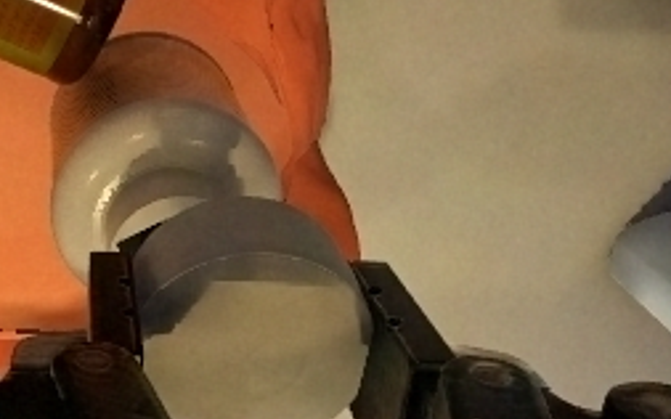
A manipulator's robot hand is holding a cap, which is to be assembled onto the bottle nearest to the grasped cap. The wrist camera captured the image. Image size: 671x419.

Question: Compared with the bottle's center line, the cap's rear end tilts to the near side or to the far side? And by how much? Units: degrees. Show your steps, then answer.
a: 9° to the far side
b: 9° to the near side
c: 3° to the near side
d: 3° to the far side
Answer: Leading end at [234, 291]
10 mm back along its center line: [241, 325]
If it were straight, that would be at [245, 321]
The difference has a component of 3.1 px to the far side
At about 5.03 px/mm, that's 3.1 / 5.03 = 0.6 mm
Its rear end leans asin(0.6 / 10) = 3° that way, so its leading end points to the near side
So: d
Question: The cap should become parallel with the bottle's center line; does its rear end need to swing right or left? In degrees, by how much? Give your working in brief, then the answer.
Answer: Leading end at [234, 291]
10 mm back along its center line: [241, 325]
If it were straight, that would be at [245, 321]
The difference has a component of 4.3 px left
At about 6.11 px/mm, that's 4.3 / 6.11 = 0.7 mm
Its rear end leans asin(0.7 / 10) = 4° that way, so its leading end points right
So: Right, 4°
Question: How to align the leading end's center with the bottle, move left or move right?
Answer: Left
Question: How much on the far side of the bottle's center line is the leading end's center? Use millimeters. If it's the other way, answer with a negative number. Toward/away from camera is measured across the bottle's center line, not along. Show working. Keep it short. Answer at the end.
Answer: Leading end at [234, 291], bottle at [178, 260]
Gap along the axis ≈ 42.2 mm
Pushed straight on, it lands at [199, 194]
Its miss has a component of 56.7 px to the near side
Scale that way ≈ 4.07 px/mm
Offset = 56.7 / 4.07 = 13.9 mm
So: -13.9
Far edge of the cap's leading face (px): [258, 372]
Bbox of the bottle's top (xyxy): [108, 196, 248, 320]
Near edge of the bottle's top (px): [158, 199]
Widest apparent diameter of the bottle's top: 141 px
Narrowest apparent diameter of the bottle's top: 121 px
